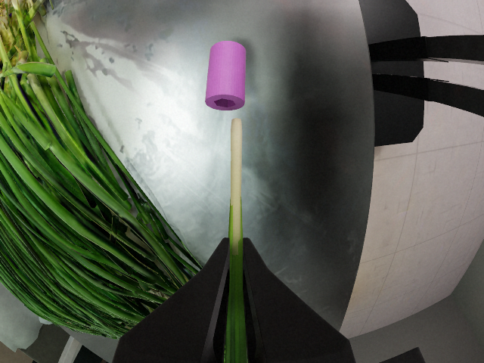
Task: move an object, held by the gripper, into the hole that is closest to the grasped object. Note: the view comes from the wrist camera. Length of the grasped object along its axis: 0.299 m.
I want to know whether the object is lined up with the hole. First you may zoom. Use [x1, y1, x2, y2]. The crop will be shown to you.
[180, 80, 280, 180]
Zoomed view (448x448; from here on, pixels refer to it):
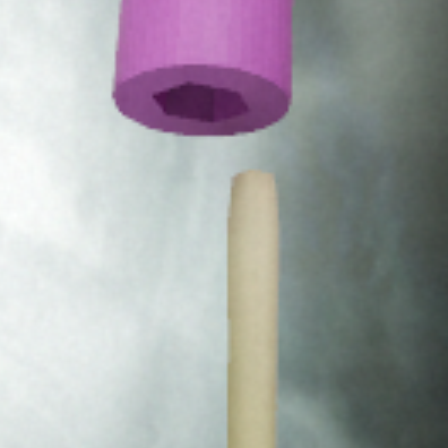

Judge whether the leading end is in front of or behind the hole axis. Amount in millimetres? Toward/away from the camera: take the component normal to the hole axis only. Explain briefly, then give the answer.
Leading end at (254, 171), hole at (201, 103)
Gap along the axis ≈ 5.2 mm
Pushed straight in, it lands at (255, 135)
Its miss has a component of 30.1 px away from the viewer
Scale that way ≈ 3.09 px/mm
Offset = 30.1 / 3.09 = 9.7 mm
Final answer: behind, 9.7 mm

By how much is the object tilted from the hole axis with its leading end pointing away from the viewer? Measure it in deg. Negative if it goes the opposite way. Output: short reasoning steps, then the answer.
Leading end at (254, 171)
20 mm back along its center line: (253, 313)
If it were straight, that would be at (249, 320)
The difference has a component of 5.1 px toward the viewer
At about 1.72 px/mm, that's 5.1 / 1.72 = 3.0 mm
Its rear end leans asin(3.0 / 20) = 9° that way, so its leading end points away from the viewer
Final answer: 9

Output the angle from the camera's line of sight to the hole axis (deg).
65 degrees
